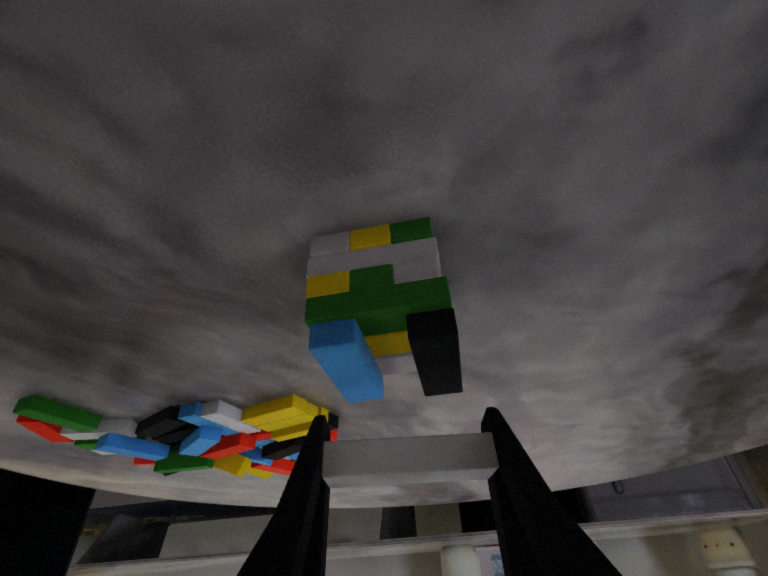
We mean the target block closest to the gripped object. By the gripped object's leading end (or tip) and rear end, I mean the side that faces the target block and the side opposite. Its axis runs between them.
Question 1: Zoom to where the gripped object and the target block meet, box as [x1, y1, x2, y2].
[310, 310, 530, 530]
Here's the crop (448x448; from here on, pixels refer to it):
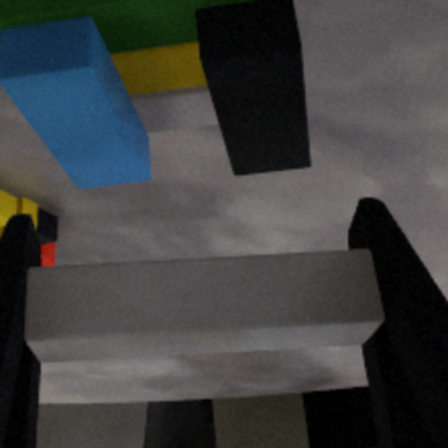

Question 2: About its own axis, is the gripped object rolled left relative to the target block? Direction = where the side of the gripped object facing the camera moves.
No

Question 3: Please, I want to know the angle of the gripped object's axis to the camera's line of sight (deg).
75

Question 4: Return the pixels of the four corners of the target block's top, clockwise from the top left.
[110, 55], [205, 42], [216, 85], [129, 96]

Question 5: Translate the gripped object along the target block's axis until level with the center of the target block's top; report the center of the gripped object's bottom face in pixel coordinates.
[181, 58]

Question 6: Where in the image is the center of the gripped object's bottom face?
[197, 272]

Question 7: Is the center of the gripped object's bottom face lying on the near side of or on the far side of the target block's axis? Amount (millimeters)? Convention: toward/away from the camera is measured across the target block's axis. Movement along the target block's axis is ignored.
4.5 mm to the near side

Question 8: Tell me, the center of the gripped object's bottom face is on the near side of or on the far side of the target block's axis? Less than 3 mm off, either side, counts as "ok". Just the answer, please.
Near side

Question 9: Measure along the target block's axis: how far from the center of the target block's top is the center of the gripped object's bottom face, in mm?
38.2 mm

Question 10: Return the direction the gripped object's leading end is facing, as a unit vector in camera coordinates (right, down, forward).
[-0.05, -0.80, 0.60]

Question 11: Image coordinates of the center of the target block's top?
[165, 71]

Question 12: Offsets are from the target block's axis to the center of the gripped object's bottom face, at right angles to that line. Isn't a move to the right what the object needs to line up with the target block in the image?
No
